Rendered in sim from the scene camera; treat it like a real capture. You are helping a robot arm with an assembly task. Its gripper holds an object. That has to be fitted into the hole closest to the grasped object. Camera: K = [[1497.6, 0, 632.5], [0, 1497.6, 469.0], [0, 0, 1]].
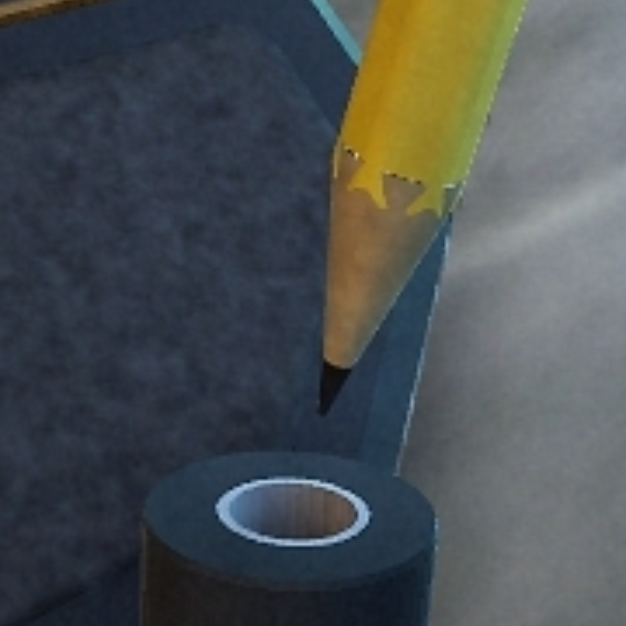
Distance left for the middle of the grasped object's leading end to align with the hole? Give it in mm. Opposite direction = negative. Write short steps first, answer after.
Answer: Leading end at (321,414), hole at (294,510)
Gap along the axis ≈ 7.9 mm
Pushed straight in, it lands at (313,527)
Its miss has a component of 20.6 px right
Scale that way ≈ 15.84 px/mm
Offset = 20.6 / 15.84 = 1.3 mm
Final answer: 1.3
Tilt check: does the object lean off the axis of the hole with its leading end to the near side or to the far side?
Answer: Far side
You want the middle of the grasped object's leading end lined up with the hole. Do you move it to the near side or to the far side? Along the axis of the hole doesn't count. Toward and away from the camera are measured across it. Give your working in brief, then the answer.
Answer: Leading end at (321,414), hole at (294,510)
Gap along the axis ≈ 7.9 mm
Pushed straight in, it lands at (313,527)
Its miss has a component of 15.4 px to the near side
Scale that way ≈ 7.1 px/mm
Offset = 15.4 / 7.1 = 2.2 mm
Final answer: Far side
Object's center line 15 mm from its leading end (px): (390,195)
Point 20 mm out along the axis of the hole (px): (313,212)
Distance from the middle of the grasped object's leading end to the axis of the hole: 2.5 mm
